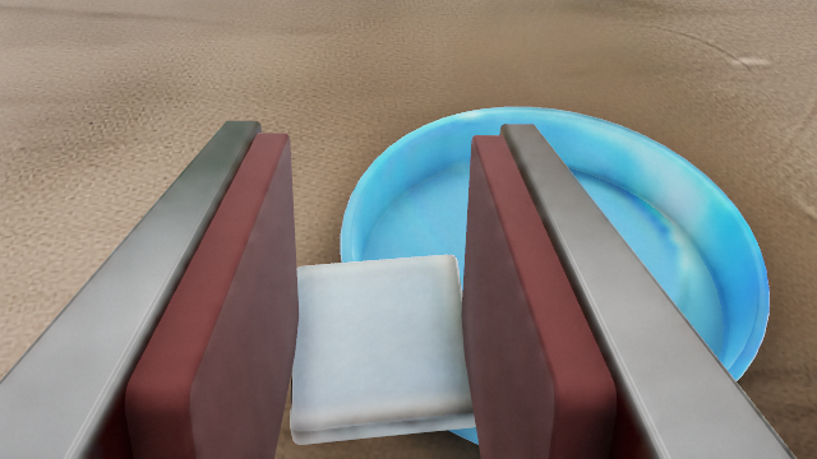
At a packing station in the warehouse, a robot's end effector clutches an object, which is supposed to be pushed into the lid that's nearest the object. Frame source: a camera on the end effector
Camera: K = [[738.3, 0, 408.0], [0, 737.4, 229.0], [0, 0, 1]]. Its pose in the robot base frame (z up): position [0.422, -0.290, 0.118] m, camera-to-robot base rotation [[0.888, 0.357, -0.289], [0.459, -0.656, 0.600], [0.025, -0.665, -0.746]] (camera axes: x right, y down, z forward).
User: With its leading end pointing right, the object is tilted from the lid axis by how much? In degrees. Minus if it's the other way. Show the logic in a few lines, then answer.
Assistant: Leading end at (381, 349)
10 mm back along its center line: (380, 294)
If it were straight, that would be at (381, 295)
The difference has a component of 0.5 px left
At about 9.81 px/mm, that's 0.5 / 9.81 = 0.1 mm
Its upper end leans asin(0.1 / 10) = 1° that way, so its leading end points right
=> 1
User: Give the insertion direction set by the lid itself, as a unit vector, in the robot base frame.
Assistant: [0.00, 0.00, -1.00]
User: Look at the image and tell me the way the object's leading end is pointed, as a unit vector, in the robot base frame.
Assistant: [0.01, 0.00, -1.00]
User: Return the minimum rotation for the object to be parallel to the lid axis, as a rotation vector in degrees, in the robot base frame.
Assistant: [0, 0, 0]
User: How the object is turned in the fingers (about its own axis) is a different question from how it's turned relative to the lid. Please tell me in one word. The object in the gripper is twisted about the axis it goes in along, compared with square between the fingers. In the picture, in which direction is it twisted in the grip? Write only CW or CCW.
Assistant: CCW
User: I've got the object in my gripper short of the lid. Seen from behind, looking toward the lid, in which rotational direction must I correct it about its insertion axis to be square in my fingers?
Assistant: Clockwise
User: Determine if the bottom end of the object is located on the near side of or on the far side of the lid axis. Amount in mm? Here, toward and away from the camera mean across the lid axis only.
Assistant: near side, 38.3 mm
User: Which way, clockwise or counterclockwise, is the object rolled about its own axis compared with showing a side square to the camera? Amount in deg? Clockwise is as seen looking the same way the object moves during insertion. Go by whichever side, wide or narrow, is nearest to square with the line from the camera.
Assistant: counterclockwise, 3 degrees
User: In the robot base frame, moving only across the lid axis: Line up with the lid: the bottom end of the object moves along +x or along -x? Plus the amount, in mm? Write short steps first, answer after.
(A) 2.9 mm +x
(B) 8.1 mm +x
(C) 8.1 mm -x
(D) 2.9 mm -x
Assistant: Move right ≈ 19.6 mm, along [0.96, 0.28, 0.00]
Move to the far side ≈ 38.3 mm, along [-0.28, 0.96, 0.00]
x: 19.6 × 0.96 + 38.3 × -0.28 = 8.1 mm
=> B
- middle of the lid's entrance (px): (551, 237)
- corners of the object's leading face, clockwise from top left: (296, 276), (454, 268), (481, 434), (292, 446)
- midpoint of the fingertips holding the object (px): (380, 237)
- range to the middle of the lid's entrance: 12.2 cm
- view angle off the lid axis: 43 degrees
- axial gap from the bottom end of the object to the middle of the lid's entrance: 19.4 mm
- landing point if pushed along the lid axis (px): (381, 429)
